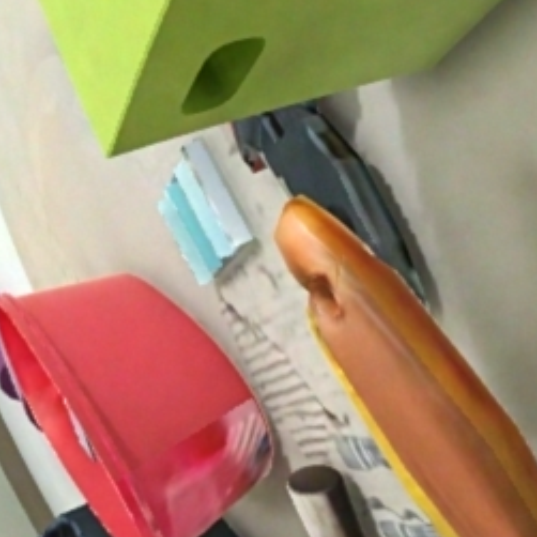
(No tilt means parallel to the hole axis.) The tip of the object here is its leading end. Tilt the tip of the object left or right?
Right

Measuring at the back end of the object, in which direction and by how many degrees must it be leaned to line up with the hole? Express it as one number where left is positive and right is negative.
+4°

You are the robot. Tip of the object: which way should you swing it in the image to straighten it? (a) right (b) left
a

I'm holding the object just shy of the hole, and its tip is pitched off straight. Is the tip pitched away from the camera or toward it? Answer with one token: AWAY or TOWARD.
TOWARD

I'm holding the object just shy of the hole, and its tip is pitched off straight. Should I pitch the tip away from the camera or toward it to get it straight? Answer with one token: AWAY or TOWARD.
AWAY

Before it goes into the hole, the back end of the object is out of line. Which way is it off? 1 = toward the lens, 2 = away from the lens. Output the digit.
2

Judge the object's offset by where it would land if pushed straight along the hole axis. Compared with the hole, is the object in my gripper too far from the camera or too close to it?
It's too far from the camera.

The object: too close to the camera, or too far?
Too far

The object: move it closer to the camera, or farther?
Closer
